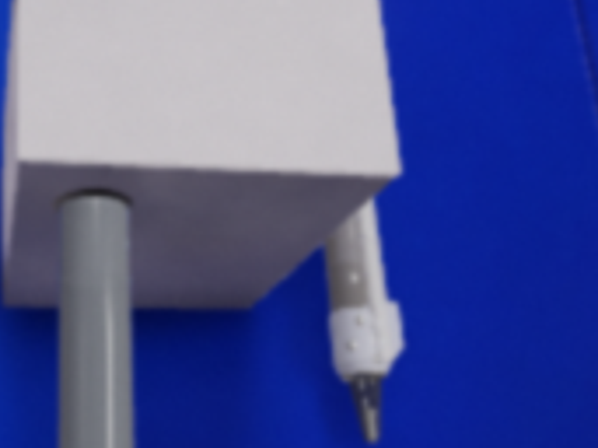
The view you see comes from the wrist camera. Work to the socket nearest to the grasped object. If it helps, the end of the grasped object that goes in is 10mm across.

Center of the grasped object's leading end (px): (93, 208)
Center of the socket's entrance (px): (92, 204)
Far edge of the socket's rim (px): (93, 219)
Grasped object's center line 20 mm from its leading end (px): (95, 344)
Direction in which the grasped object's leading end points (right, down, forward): [-0.03, -0.97, 0.26]
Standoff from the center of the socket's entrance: 1.6 mm
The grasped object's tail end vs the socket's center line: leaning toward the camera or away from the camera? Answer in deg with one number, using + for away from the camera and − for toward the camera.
1
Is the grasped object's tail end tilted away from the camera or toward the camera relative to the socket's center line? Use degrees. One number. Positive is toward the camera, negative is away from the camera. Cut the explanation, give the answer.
-1
